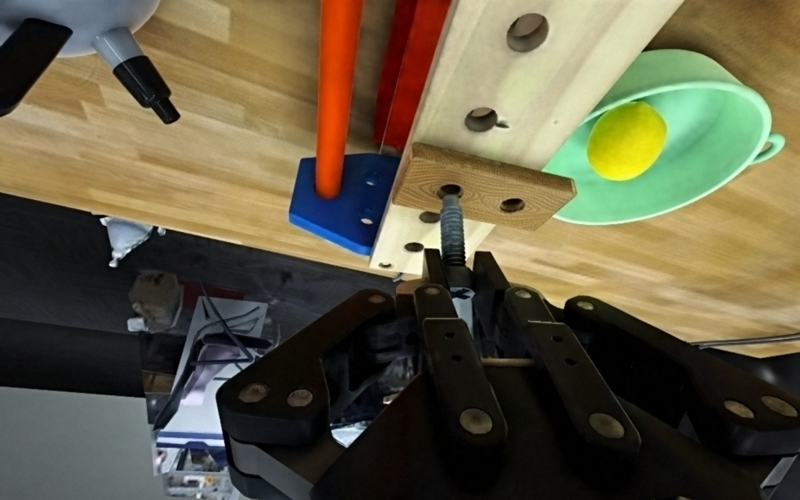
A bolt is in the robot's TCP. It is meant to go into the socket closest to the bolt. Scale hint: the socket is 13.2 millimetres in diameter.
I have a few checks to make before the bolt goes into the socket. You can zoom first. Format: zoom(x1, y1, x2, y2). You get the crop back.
zoom(390, 160, 510, 280)
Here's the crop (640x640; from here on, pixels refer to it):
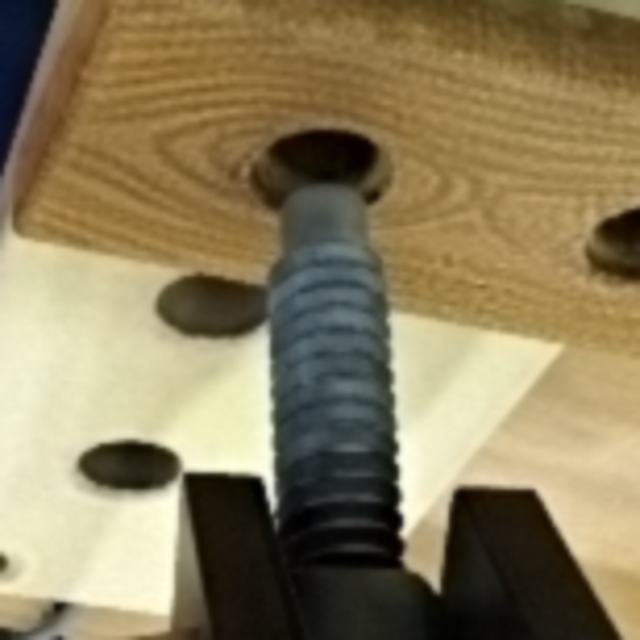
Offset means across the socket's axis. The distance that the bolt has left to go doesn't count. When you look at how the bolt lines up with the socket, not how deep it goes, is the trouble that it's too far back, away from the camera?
No
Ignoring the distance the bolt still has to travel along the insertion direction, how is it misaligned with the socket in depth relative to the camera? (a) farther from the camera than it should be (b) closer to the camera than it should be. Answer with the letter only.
b
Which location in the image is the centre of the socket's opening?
[320, 175]
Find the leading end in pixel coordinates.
[323, 207]
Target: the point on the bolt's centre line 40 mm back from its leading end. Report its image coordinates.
[342, 587]
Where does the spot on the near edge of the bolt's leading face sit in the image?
[322, 180]
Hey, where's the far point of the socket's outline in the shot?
[322, 216]
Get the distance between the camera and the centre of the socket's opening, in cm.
20.0 cm
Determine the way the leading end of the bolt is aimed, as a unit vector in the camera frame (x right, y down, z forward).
[0.02, -0.88, 0.48]
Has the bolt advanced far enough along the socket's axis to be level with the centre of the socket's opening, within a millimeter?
No
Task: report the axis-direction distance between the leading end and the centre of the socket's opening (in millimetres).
5.5 mm
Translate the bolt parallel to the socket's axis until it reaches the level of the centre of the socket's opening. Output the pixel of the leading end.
[321, 160]
